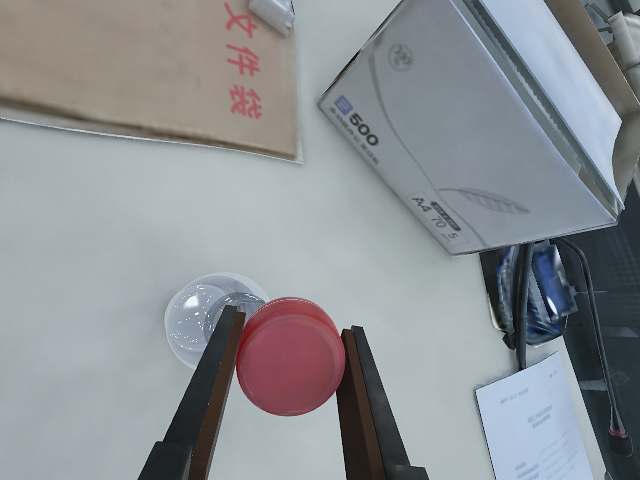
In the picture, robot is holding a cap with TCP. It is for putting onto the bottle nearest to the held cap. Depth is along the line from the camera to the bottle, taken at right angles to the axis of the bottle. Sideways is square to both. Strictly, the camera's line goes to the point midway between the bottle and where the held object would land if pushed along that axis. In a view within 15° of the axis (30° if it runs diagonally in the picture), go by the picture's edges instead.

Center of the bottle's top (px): (250, 328)
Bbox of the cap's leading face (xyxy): [241, 296, 335, 388]
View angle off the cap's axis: 22°
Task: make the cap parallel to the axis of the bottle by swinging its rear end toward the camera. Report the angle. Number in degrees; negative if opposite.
-13
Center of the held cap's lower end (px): (289, 342)
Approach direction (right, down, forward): [-0.44, 0.19, 0.88]
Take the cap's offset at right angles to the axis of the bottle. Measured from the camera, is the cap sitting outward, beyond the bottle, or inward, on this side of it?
Outward
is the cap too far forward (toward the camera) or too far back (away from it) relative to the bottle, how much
too far back, 4 mm
